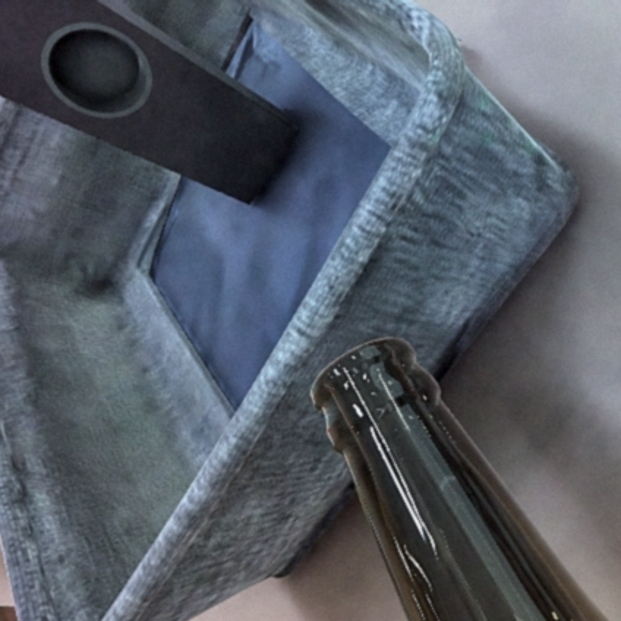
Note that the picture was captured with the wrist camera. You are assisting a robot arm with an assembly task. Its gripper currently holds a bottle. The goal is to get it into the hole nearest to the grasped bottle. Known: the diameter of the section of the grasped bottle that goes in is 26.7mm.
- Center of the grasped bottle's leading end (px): [359, 366]
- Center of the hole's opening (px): [100, 73]
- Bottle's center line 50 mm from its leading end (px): [473, 569]
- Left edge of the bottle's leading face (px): [308, 393]
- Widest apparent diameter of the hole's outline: 102 px
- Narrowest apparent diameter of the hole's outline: 79 px
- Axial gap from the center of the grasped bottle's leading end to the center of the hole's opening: 178.1 mm
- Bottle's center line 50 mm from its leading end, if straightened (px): [488, 555]
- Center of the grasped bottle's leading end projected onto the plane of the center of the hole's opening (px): [154, 67]
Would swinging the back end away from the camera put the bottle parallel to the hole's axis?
No
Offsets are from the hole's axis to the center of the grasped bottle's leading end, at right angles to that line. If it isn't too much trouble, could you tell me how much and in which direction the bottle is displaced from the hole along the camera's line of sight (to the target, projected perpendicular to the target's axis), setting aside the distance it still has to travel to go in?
4.5 mm away from the camera
